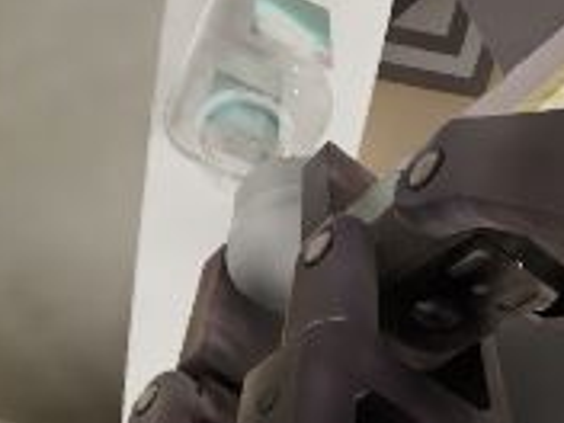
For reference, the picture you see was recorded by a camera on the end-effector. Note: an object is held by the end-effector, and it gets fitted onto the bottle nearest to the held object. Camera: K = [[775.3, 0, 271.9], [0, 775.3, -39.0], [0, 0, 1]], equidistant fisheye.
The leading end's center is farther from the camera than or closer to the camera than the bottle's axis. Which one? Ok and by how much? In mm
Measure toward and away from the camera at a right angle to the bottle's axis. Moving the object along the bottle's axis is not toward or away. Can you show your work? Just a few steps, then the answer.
Leading end at (293, 208), bottle at (238, 164)
Gap along the axis ≈ 24.8 mm
Pushed straight on, it lands at (295, 147)
Its miss has a component of 22.0 px closer to the camera
Scale that way ≈ 3.92 px/mm
Offset = 22.0 / 3.92 = 5.6 mm
So: Closer, 5.6 mm
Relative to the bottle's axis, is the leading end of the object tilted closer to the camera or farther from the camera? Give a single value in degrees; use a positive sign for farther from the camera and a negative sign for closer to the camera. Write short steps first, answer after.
Leading end at (293, 208)
10 mm back along its center line: (293, 234)
If it were straight, that would be at (292, 238)
The difference has a component of 3.5 px closer to the camera
At about 4.49 px/mm, that's 3.5 / 4.49 = 0.8 mm
Its rear end leans asin(0.8 / 10) = 5° that way, so its leading end points farther from the camera
So: 5
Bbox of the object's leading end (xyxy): [233, 154, 354, 258]
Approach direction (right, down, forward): [0.04, -0.25, 0.97]
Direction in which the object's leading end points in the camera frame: [0.02, -0.18, 0.98]
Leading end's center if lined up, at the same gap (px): (228, 226)
